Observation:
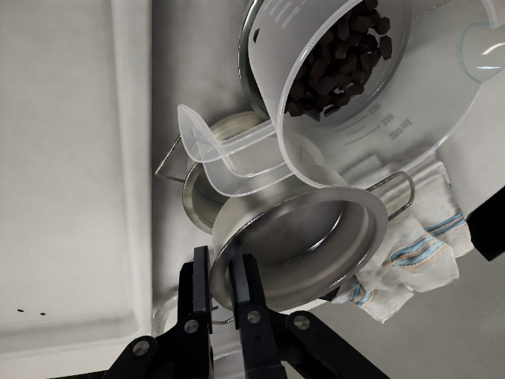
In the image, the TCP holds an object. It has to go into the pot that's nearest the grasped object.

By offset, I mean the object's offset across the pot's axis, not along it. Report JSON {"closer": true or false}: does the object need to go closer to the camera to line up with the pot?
{"closer": false}
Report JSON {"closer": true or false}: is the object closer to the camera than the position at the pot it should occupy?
{"closer": true}
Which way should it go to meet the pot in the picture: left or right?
Left
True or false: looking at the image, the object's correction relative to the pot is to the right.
False
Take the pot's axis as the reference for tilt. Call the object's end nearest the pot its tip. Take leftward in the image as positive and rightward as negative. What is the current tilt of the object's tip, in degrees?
4.7°
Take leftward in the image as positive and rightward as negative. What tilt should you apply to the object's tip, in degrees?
-4.7°
